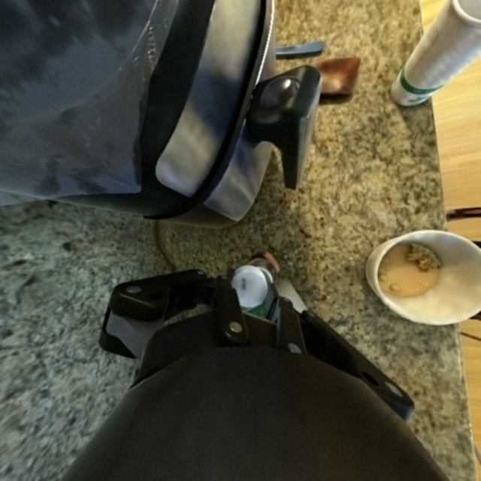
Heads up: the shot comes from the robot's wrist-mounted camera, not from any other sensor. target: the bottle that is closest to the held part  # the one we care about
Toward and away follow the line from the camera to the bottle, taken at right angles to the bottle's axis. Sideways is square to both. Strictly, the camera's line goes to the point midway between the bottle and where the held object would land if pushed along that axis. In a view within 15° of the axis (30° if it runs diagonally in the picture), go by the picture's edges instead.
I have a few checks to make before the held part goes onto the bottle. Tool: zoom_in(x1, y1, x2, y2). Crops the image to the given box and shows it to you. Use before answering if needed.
zoom_in(210, 230, 310, 330)
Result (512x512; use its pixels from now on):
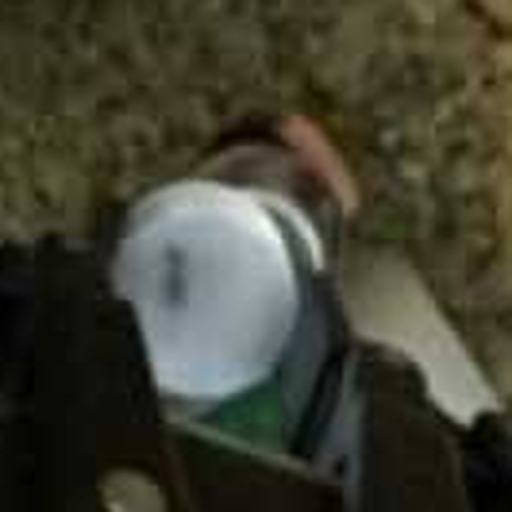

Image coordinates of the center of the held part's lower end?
[196, 270]

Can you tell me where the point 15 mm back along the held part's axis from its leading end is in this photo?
[198, 296]

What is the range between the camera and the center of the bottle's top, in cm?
18.0 cm

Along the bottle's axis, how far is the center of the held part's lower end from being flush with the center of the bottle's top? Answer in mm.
Can't tell exactly from this far: about 0 to 12 mm. A closer look would settle it.

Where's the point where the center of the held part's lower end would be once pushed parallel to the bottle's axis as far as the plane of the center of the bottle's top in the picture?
[203, 258]

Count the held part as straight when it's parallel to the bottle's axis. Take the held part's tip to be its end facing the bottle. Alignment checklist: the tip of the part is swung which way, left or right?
left

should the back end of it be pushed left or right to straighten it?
left
